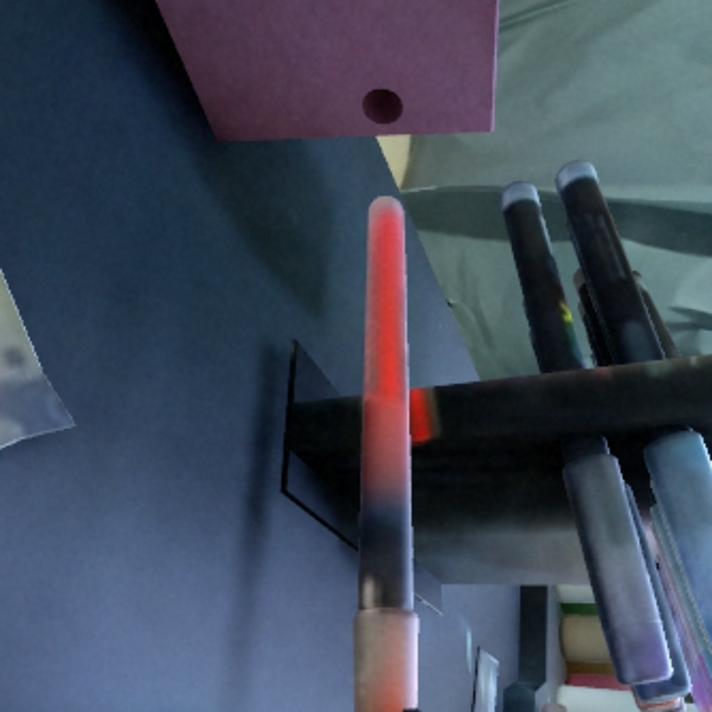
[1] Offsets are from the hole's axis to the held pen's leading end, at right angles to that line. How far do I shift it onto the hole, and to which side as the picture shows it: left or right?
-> 2.9 mm to the left
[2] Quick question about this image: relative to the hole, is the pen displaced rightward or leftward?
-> It's displaced rightward.
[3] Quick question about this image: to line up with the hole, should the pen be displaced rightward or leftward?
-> It should be displaced leftward.
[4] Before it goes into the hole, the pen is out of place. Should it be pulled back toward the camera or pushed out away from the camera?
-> Pulled back
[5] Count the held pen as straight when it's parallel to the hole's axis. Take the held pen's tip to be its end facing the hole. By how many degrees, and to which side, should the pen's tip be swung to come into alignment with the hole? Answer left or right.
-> 4 degrees, right
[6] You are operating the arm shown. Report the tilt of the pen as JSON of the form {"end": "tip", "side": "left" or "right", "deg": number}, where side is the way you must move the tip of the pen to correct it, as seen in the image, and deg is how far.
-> {"end": "tip", "side": "right", "deg": 4}
